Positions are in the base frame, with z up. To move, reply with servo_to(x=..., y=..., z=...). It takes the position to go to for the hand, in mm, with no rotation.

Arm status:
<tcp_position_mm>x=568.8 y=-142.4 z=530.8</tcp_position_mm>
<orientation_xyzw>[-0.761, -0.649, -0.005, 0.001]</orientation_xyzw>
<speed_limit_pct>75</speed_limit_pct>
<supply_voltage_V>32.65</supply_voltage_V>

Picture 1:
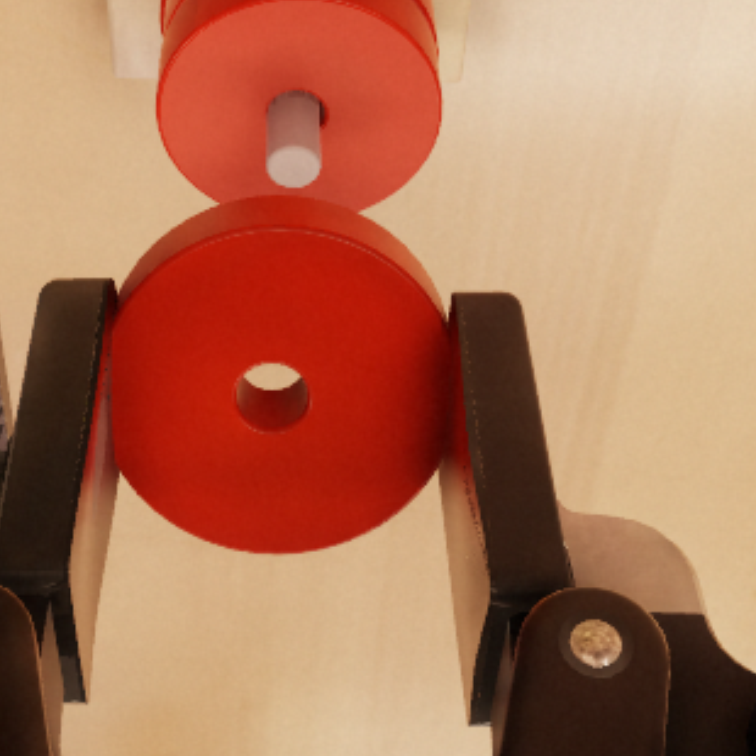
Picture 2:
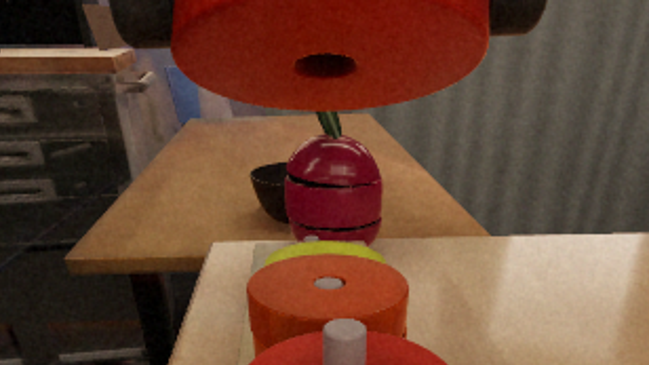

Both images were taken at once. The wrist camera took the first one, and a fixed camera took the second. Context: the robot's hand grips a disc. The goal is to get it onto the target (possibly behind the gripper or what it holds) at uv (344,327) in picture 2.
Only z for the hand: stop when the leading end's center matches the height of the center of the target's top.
servo_to(x=568.8, y=-142.4, z=496.4)

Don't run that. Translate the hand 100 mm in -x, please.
servo_to(x=468.8, y=-142.4, z=530.8)
